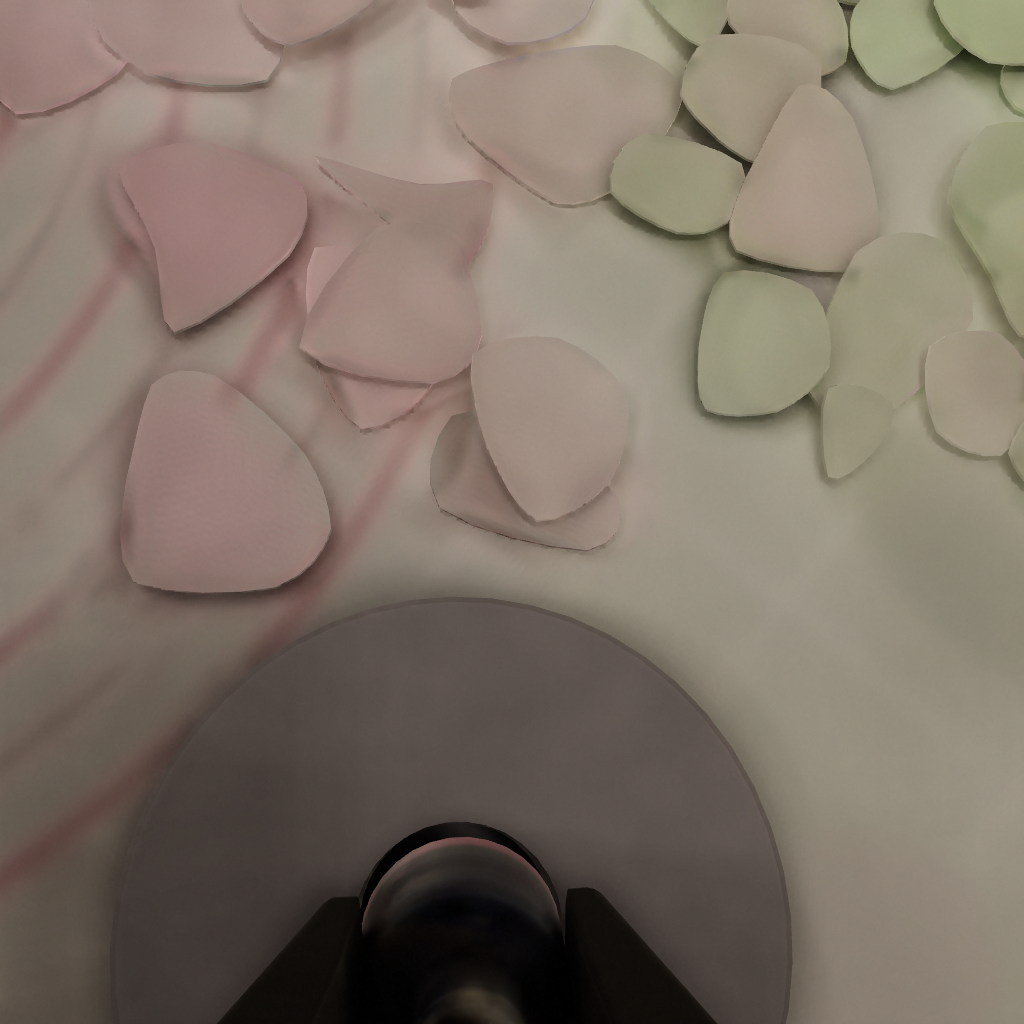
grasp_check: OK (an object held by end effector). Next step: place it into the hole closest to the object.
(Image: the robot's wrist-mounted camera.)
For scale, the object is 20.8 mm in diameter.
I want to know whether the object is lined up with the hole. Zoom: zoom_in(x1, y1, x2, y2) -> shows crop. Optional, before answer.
zoom_in(330, 604, 750, 1024)
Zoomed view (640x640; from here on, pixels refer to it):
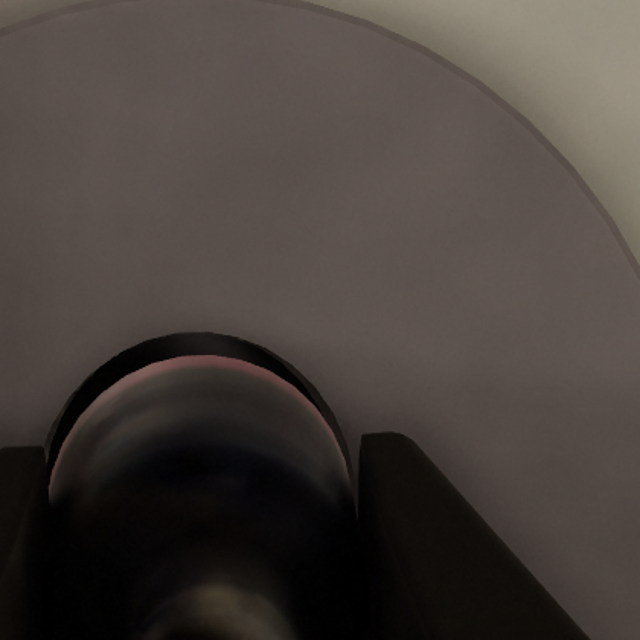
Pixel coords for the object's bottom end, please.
(199, 508)
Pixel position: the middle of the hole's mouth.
(195, 499)
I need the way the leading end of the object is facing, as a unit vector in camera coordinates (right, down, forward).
[-0.07, 0.08, 0.99]
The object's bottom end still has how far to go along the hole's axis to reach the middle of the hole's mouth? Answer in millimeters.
Hard to tell when looking along the axis: probably 1 to 15 mm. A side view would help.
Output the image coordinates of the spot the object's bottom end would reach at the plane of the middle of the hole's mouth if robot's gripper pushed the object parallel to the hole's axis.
(198, 503)
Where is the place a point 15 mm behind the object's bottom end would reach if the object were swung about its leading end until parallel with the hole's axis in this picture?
(205, 532)
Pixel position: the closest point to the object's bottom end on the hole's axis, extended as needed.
(196, 504)
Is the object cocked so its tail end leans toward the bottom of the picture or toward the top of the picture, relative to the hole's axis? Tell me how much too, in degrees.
Down, 11°
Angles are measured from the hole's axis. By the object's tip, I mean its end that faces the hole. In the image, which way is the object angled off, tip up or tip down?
Tip up
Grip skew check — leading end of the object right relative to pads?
No
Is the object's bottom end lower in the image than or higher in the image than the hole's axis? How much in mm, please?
Lower, 0.3 mm
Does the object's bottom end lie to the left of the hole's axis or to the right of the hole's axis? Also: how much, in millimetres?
Right, 0.3 mm
